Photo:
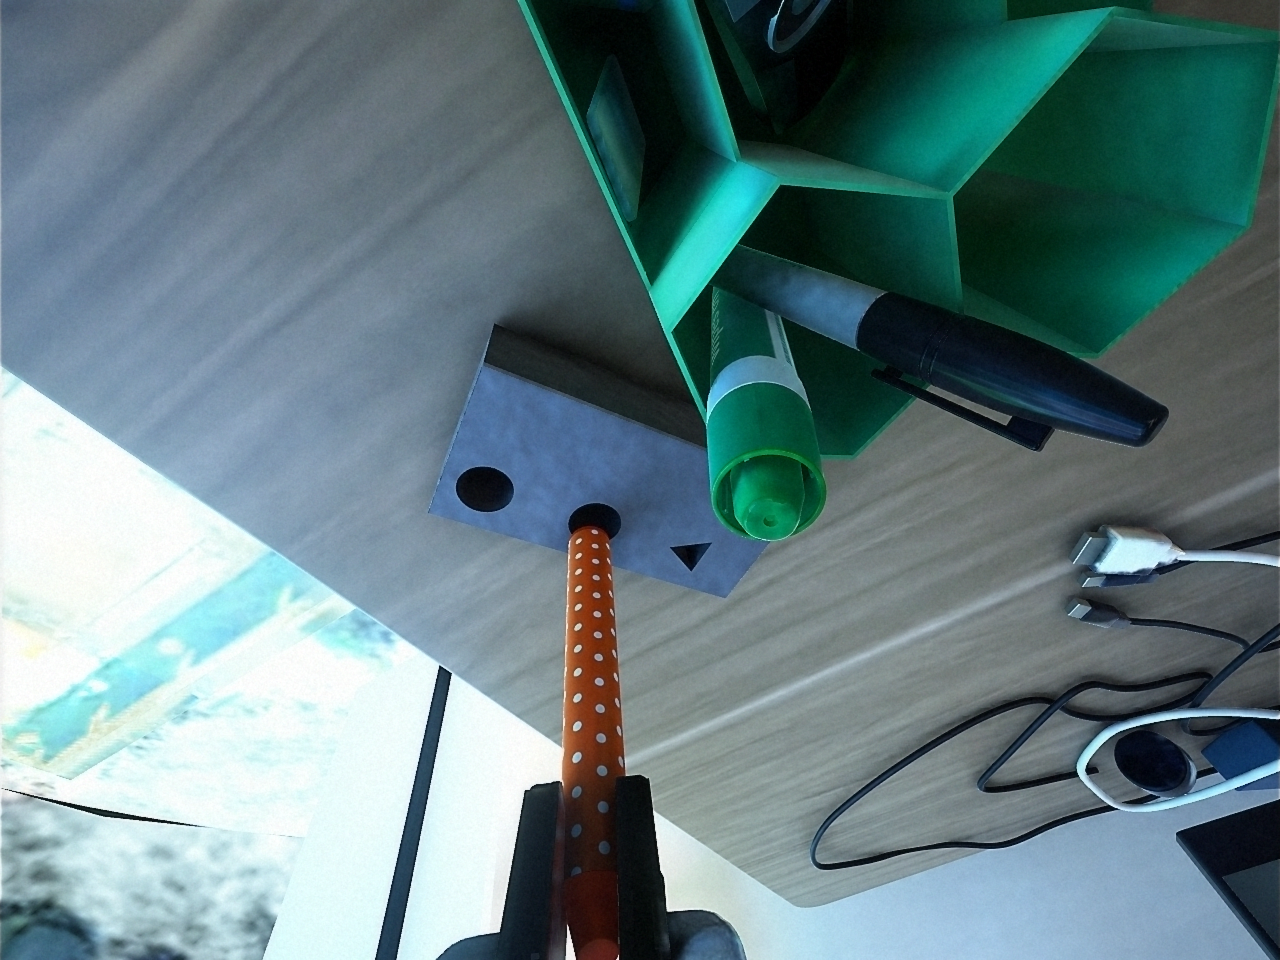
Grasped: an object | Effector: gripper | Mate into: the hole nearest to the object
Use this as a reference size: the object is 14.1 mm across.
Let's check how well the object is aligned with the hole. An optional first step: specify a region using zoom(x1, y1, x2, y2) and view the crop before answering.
zoom(480, 460, 700, 680)
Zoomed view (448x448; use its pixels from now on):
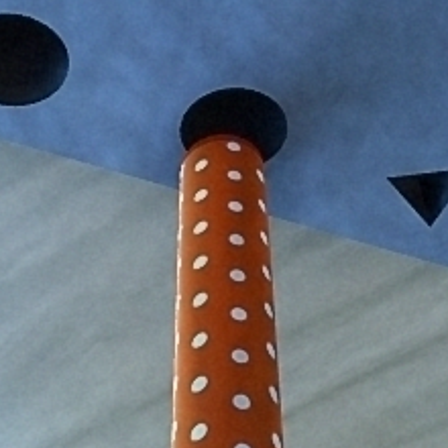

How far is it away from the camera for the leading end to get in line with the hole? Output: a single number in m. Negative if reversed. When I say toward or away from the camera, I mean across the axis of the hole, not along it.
-0.005

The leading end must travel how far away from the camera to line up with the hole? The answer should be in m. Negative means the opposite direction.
-0.005

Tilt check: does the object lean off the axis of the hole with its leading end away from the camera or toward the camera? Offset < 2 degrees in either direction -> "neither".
away

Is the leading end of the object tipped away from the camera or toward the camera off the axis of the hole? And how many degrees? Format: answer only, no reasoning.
away, 4 degrees

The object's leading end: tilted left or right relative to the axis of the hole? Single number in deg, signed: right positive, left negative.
1

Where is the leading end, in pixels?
x=222, y=165

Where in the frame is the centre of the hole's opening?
x=234, y=130

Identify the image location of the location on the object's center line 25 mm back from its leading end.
x=224, y=267

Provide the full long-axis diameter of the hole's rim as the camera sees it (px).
108 px

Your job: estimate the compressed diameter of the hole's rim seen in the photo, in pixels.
82 px

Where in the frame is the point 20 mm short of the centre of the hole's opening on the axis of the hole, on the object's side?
x=239, y=212

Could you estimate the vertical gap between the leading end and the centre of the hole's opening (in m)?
0.003 m

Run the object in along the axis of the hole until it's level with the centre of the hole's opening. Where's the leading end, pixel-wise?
x=222, y=153

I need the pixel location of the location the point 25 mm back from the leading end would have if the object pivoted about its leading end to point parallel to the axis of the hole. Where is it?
x=228, y=274

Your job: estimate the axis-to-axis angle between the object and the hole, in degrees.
4 degrees
